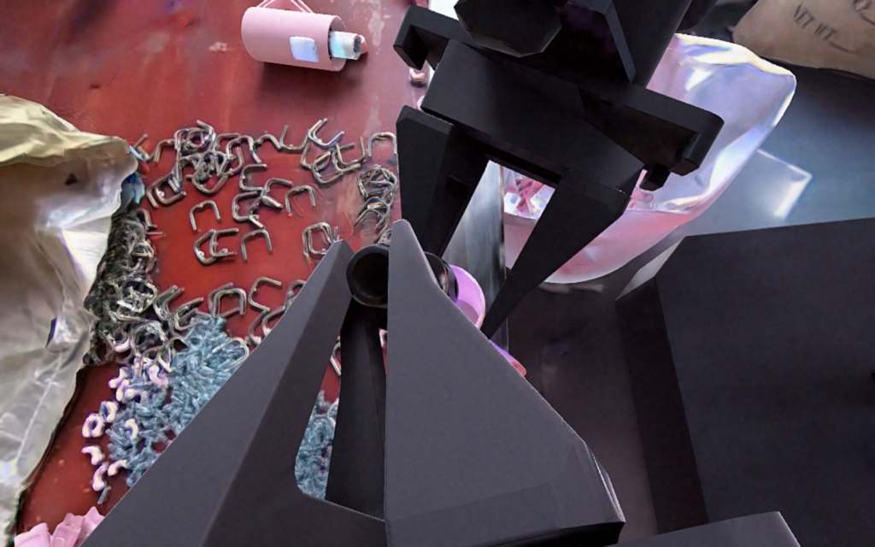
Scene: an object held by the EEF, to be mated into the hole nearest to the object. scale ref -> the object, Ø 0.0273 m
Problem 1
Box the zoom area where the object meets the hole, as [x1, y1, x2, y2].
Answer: [350, 180, 540, 370]
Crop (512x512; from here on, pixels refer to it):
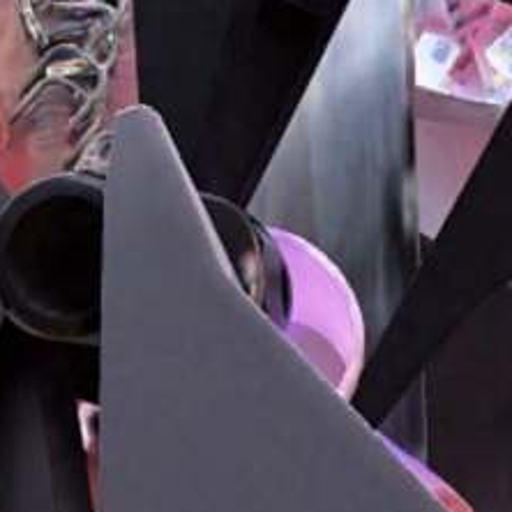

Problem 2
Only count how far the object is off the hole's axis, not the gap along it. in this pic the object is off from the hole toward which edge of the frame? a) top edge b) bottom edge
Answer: a

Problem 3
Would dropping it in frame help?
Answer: Yes

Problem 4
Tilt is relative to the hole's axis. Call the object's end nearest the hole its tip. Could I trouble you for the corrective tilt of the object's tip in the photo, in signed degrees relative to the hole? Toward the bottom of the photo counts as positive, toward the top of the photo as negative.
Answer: +8°

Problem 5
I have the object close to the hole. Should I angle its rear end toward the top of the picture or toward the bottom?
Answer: Top

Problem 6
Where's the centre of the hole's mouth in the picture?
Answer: (246, 337)

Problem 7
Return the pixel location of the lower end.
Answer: (190, 300)

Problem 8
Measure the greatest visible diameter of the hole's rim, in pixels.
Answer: 208 px

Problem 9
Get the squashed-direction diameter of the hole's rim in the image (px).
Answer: 201 px

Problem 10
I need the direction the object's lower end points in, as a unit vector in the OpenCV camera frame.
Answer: [0.17, 0.12, 0.98]

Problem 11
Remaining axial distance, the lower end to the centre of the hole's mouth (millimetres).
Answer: Hard to tell when looking along the axis: roughly 0 to 9 mm. A side view would settle it.

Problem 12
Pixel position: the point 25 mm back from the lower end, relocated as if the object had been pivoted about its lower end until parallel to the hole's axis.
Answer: (157, 251)

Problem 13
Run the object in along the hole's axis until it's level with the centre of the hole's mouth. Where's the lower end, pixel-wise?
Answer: (194, 307)
